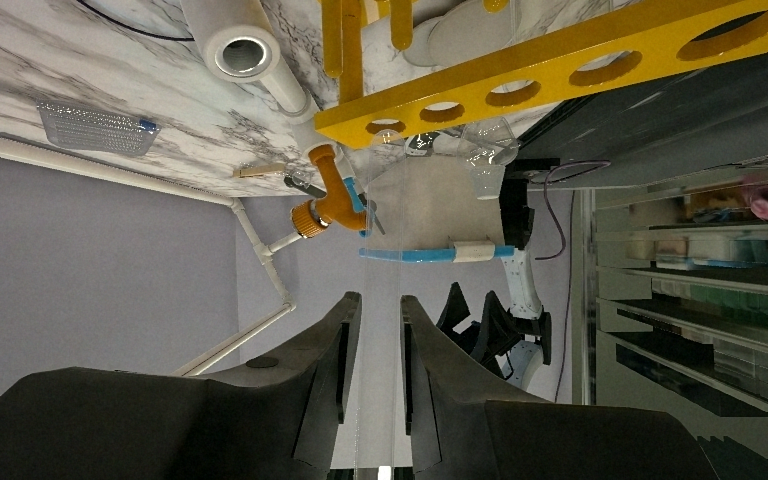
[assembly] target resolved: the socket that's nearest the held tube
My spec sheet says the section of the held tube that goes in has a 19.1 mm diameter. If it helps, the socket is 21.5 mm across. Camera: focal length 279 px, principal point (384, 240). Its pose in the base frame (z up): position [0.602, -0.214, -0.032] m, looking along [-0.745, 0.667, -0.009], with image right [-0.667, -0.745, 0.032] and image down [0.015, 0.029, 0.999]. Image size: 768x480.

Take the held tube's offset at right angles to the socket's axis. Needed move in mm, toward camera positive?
-2 mm

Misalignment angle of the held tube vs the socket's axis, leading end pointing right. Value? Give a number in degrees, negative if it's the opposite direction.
4

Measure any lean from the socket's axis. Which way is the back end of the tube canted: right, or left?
It's canted left.

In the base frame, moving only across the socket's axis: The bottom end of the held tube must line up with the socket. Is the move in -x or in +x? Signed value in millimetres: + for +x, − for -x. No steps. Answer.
-1

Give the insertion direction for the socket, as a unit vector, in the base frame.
[0.00, 0.00, -1.00]

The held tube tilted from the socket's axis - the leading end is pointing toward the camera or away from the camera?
Away

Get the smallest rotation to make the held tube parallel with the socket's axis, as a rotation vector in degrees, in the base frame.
[0, -6, 0]
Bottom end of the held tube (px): (388, 131)
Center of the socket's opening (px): (385, 128)
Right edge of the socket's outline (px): (405, 127)
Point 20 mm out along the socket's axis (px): (386, 164)
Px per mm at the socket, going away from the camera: 0.7
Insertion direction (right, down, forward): [-0.03, -1.00, 0.01]
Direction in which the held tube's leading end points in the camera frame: [0.04, -1.00, 0.09]
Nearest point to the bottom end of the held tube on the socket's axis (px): (385, 133)
